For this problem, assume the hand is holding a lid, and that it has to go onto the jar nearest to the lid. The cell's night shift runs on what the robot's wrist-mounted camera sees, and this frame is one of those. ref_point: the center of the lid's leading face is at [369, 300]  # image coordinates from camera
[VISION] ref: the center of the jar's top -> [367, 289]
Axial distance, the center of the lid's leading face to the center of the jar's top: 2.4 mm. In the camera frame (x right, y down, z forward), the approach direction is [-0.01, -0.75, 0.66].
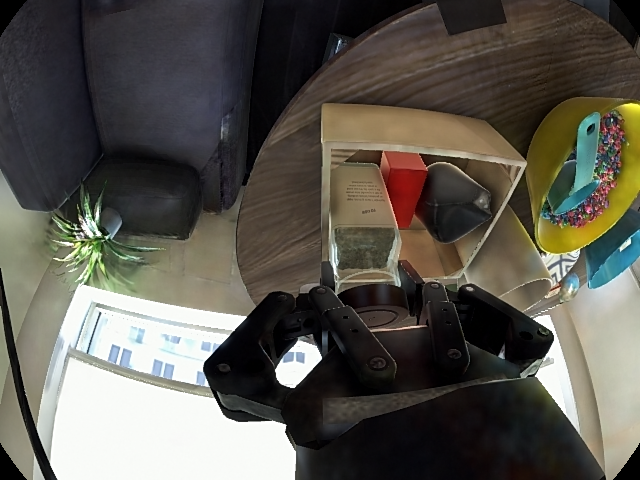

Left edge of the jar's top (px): [334, 293]
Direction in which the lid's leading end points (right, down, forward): [-0.01, -0.80, 0.60]
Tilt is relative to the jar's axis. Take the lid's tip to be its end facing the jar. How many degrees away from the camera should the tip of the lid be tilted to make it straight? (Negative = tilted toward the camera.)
4°
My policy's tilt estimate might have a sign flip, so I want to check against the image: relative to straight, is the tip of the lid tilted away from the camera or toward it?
The tip is tilted toward the camera.
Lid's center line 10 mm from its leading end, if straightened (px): [371, 315]
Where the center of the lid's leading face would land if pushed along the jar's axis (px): [369, 296]
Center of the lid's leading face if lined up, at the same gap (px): [368, 293]
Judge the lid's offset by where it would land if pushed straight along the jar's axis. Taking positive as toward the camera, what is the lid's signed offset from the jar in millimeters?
-9.1 mm
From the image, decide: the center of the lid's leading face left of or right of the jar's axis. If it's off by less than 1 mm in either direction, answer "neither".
neither
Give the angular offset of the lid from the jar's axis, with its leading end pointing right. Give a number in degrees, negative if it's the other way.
1
